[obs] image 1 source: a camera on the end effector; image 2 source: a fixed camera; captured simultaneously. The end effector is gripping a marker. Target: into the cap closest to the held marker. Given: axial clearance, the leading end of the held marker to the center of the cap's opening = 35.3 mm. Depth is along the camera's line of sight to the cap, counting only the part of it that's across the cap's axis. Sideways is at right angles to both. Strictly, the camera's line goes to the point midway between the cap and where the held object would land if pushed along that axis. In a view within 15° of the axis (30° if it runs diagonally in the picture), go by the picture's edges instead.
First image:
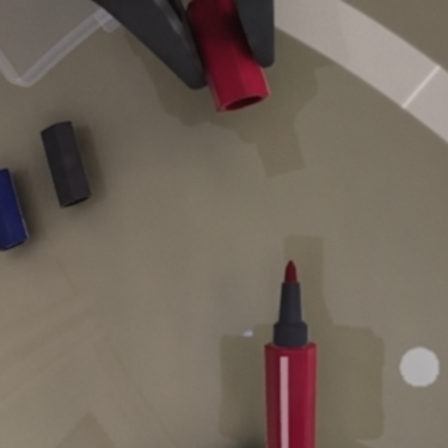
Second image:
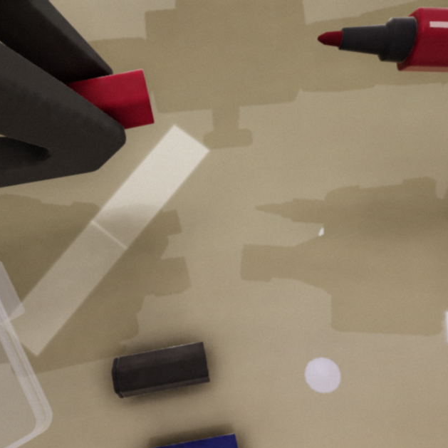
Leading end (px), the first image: (290, 259)
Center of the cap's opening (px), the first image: (243, 103)
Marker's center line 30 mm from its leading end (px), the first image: (290, 399)
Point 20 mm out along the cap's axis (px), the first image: (270, 189)
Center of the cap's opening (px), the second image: (148, 96)
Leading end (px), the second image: (317, 38)
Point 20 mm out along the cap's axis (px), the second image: (239, 78)
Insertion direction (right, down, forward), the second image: [-0.97, 0.22, -0.05]
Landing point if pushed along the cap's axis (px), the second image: (143, 72)
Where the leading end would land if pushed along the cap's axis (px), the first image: (239, 96)
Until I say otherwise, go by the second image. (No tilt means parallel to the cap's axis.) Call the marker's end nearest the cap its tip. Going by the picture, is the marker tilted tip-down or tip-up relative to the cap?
tip-up
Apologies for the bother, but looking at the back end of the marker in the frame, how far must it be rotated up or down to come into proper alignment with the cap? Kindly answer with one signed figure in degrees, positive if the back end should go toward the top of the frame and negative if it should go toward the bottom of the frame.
+11°
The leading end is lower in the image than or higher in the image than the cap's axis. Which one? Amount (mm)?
Higher, 4.4 mm
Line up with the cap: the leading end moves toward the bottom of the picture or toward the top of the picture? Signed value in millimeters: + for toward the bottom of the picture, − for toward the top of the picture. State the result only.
4.4
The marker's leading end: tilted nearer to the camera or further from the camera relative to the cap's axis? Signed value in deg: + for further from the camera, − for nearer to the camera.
12
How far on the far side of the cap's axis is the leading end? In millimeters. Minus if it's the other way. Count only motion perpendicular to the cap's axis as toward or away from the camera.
-5.4
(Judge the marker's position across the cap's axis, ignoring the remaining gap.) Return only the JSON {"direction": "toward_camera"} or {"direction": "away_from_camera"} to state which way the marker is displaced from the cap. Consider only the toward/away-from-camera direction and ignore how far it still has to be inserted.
{"direction": "toward_camera"}
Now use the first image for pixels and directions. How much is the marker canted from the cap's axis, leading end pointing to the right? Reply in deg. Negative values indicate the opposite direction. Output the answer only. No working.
17
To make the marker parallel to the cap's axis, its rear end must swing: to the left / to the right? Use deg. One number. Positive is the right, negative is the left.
17
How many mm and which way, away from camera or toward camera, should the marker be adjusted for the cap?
7.0 mm away from the camera.
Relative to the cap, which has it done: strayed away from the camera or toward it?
toward
